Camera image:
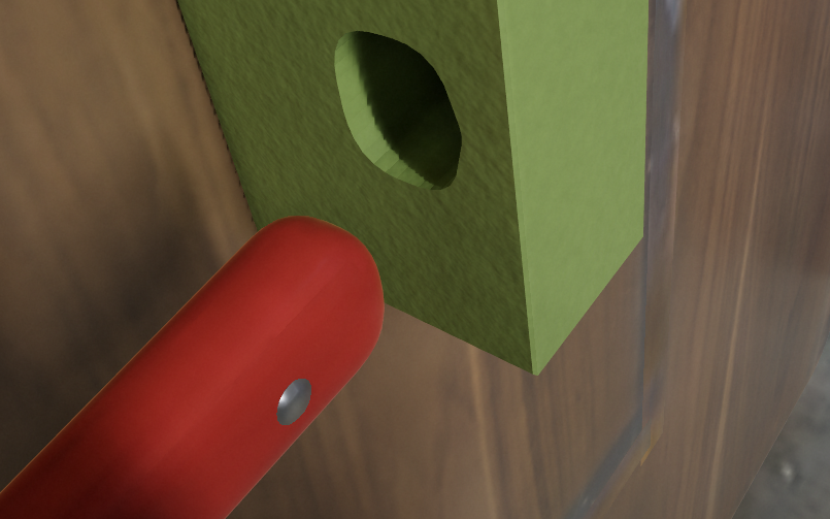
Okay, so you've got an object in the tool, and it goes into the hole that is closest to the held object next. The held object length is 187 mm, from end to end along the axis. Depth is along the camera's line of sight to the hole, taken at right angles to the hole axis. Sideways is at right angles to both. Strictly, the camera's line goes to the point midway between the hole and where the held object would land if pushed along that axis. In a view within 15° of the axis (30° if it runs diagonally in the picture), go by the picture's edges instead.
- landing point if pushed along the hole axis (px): (450, 155)
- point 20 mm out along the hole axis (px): (271, 229)
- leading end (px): (351, 255)
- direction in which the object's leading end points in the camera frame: [0.62, -0.61, 0.50]

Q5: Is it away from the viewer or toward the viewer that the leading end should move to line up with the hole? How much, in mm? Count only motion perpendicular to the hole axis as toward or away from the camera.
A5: away, 2 mm

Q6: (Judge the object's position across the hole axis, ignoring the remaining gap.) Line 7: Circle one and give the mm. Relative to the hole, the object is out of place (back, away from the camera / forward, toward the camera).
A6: Forward, toward the camera, 2 mm
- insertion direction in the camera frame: [0.64, -0.60, 0.49]
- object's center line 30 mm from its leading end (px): (126, 496)
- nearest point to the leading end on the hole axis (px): (293, 208)

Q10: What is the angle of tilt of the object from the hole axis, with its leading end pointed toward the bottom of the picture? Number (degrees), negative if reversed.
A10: -1

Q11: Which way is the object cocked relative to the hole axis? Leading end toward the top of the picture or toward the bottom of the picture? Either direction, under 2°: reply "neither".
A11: neither

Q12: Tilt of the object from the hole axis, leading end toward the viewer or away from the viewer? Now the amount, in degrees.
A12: away, 1°
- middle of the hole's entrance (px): (395, 113)
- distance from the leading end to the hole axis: 7 mm
